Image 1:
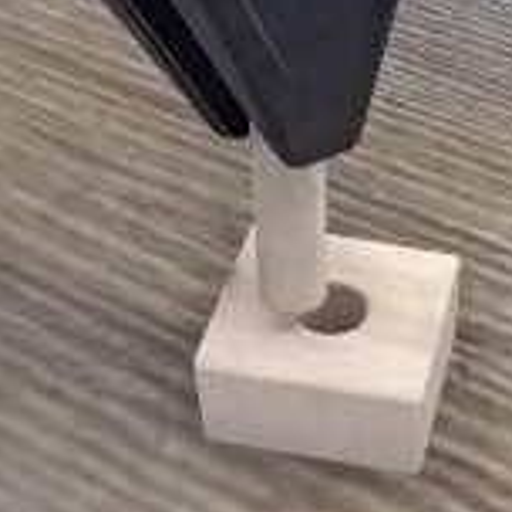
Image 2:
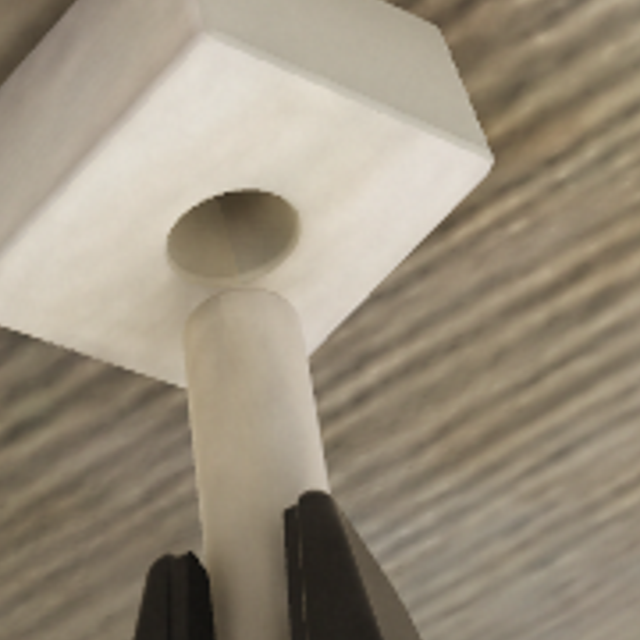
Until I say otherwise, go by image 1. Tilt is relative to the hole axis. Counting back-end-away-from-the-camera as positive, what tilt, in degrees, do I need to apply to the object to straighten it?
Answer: -7 degrees

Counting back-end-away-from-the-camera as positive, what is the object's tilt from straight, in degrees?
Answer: 7 degrees

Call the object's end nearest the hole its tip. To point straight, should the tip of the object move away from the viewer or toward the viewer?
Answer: away

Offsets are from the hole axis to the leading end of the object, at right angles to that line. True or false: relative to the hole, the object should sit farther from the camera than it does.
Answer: True

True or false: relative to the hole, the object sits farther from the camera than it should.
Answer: False

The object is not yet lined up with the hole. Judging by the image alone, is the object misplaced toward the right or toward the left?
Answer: Toward the left

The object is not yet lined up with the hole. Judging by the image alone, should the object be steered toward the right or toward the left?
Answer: Toward the right
